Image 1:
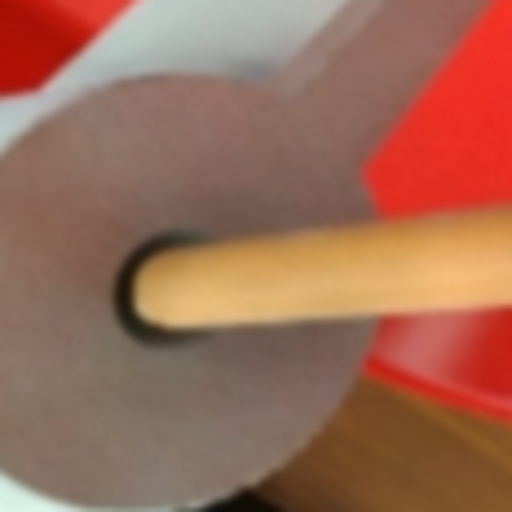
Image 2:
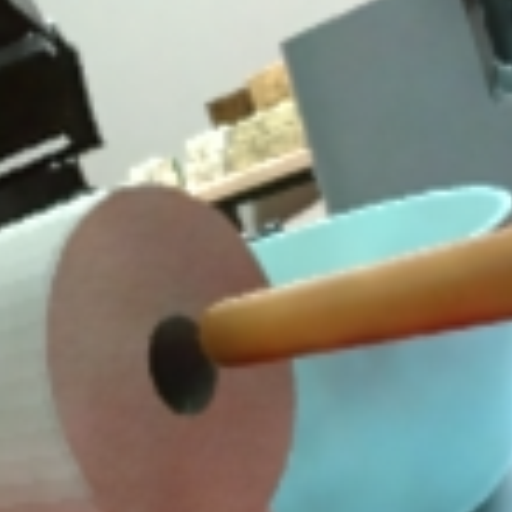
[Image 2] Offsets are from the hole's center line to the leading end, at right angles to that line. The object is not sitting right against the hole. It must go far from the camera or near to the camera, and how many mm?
Near to the camera, by 1.3 mm.

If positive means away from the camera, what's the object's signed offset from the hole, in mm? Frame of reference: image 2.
+1.3 mm

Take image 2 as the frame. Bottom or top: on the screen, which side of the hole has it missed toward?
top
